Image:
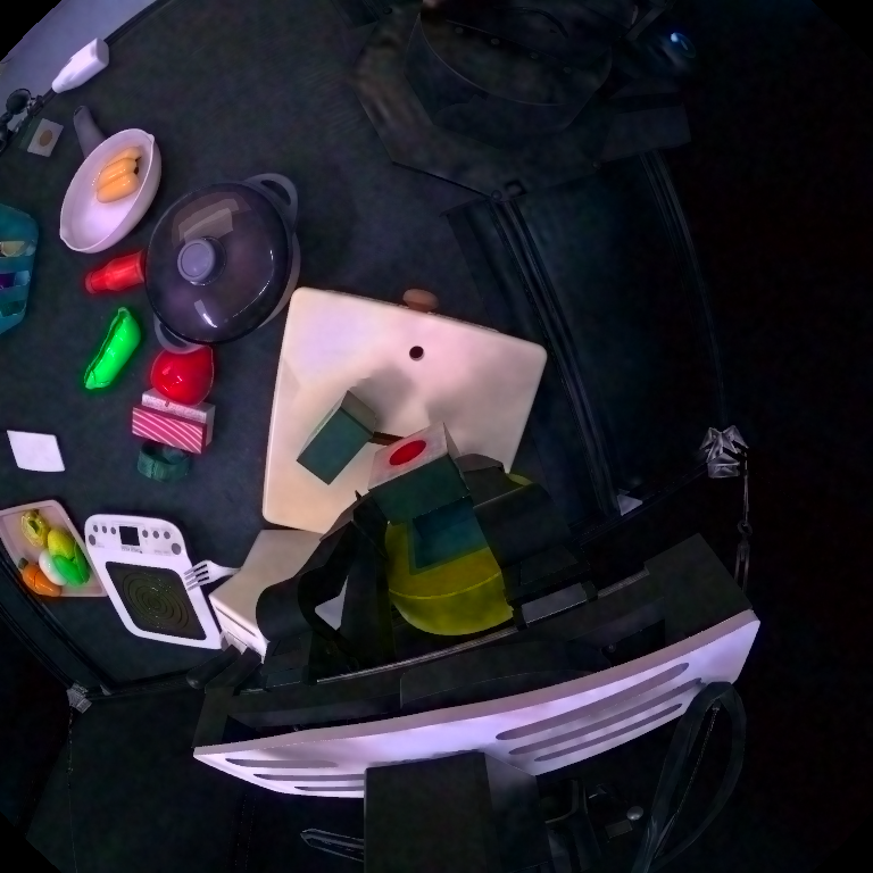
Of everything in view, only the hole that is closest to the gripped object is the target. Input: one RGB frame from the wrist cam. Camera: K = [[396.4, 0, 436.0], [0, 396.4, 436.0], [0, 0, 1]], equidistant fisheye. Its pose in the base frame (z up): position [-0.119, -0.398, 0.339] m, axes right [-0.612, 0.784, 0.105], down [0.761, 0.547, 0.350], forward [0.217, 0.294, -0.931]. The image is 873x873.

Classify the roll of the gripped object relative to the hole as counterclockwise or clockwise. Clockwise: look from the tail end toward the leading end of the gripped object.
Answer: clockwise
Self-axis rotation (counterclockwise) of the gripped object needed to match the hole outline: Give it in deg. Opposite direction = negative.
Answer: 4
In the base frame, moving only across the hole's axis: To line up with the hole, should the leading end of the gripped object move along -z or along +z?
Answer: +z
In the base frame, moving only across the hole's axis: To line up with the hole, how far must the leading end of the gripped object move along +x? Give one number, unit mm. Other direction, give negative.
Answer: -4
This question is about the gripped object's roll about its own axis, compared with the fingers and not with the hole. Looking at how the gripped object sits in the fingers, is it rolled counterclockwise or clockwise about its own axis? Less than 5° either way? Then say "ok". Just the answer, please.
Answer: ok
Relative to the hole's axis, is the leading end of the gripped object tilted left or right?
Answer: right
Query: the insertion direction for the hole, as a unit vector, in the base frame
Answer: [0.49, 0.87, 0.00]
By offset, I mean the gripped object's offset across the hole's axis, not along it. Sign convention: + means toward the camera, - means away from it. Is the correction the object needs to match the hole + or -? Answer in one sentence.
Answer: The correction is +.
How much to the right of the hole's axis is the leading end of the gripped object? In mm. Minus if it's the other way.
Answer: -3
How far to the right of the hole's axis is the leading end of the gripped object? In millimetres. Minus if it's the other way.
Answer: -3
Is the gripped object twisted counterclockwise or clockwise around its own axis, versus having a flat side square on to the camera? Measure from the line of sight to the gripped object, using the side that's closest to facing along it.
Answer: clockwise
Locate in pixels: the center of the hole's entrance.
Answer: (454, 526)
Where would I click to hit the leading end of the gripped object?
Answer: (429, 489)
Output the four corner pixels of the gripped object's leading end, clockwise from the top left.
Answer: (396, 484), (461, 455), (470, 495), (392, 528)
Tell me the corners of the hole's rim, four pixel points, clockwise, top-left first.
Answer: (411, 518), (486, 487), (506, 534), (415, 570)
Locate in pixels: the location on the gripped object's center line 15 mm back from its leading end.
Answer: (414, 463)
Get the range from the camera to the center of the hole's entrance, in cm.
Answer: 17.6 cm
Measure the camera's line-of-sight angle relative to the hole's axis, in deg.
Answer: 56
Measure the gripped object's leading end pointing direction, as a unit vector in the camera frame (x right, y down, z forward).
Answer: [0.44, 0.82, 0.38]
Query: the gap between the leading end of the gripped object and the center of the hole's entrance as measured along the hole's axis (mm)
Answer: 14
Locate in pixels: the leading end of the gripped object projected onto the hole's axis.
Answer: (442, 502)
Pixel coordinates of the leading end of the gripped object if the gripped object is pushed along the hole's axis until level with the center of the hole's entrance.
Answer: (440, 512)
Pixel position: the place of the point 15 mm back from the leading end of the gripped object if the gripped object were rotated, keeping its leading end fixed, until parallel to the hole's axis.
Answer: (415, 462)
